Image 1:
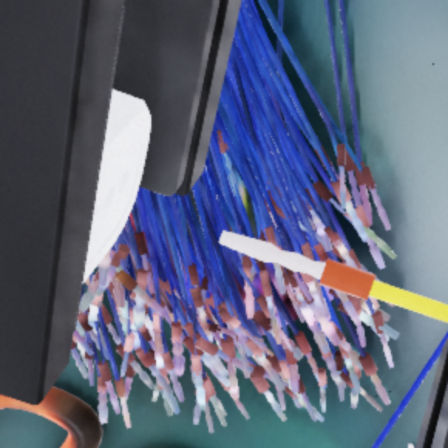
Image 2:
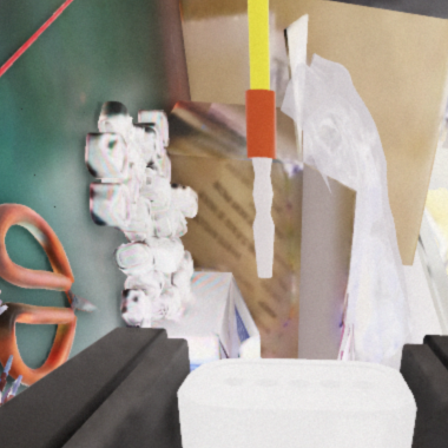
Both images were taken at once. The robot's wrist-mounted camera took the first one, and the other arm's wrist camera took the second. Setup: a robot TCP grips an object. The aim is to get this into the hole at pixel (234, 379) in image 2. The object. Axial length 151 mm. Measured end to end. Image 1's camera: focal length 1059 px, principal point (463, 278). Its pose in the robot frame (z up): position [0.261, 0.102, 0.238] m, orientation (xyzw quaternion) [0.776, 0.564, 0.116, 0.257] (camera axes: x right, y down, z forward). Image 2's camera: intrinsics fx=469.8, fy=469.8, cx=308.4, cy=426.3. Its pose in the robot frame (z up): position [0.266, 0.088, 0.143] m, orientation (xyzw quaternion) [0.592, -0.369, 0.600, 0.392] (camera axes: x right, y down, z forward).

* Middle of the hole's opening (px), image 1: (126, 179)

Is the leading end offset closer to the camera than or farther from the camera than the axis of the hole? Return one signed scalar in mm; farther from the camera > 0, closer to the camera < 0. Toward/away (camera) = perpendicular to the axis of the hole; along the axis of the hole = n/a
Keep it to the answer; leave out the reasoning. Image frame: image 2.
0
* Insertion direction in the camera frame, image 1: [-0.94, -0.33, -0.09]
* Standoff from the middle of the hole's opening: 13 mm
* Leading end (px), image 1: (221, 236)
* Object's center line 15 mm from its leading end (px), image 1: (348, 280)

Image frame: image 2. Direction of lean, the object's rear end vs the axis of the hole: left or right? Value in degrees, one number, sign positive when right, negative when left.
-1
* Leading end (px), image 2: (265, 277)
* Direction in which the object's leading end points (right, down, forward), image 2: [-0.02, 0.90, 0.44]
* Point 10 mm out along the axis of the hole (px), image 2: (230, 299)
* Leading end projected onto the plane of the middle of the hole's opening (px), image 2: (266, 379)
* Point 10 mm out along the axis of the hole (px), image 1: (211, 209)
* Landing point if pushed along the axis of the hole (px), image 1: (112, 198)
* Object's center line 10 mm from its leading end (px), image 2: (262, 179)
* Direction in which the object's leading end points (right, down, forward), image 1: [-0.94, -0.32, -0.10]

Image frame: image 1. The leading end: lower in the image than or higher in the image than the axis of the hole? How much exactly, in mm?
3 mm lower

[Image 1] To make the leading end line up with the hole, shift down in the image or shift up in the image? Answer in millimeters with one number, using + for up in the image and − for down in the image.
3
